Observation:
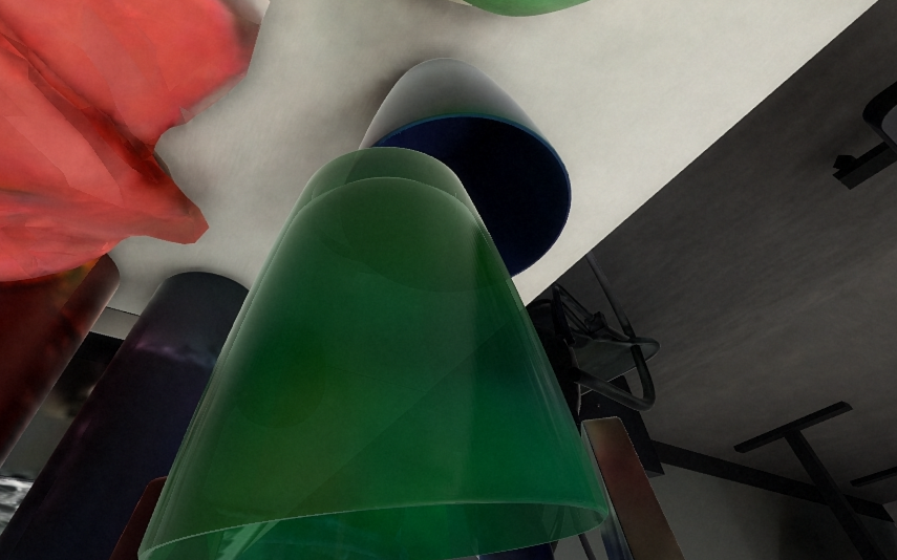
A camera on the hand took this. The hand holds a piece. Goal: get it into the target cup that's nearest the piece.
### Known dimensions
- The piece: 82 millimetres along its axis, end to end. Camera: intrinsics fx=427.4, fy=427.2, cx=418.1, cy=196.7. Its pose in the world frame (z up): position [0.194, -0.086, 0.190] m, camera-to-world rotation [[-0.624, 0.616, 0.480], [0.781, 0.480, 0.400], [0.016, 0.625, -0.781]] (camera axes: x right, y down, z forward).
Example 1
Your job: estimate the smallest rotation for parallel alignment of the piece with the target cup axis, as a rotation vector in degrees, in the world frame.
[7, -3, 0]

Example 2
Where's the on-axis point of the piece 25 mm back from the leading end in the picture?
x=387, y=276

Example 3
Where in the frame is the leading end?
x=385, y=208

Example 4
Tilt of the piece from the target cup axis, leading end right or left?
left

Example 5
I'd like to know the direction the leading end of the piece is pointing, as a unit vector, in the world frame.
[-0.06, -0.12, -0.99]

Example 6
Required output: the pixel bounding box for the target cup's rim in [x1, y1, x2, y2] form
[345, 117, 567, 287]

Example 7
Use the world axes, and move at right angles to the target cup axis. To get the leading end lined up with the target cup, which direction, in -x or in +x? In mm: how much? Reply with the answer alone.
6.4 mm -x

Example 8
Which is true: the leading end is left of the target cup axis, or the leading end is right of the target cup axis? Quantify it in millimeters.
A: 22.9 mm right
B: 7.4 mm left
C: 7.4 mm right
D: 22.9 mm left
D

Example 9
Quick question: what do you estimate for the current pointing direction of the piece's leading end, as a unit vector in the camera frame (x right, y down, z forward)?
[-0.08, -0.71, 0.70]

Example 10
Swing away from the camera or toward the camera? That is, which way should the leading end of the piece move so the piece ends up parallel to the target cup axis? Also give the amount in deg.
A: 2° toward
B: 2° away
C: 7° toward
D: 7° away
D

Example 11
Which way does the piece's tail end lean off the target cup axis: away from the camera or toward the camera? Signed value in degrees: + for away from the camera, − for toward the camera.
+7

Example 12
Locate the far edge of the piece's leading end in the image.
x=390, y=257

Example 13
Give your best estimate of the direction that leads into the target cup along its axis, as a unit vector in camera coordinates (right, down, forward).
[-0.02, -0.62, 0.78]

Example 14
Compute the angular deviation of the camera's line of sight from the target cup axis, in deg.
42

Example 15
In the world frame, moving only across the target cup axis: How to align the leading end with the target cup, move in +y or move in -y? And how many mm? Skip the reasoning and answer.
24.7 mm +y

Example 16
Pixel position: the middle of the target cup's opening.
x=455, y=216

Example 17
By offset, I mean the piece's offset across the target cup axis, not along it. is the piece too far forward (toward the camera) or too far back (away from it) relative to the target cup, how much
too far forward, 11.1 mm

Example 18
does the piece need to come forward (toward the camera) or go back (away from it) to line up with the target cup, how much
back, 11.1 mm

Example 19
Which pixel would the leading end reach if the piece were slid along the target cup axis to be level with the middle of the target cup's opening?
x=386, y=192
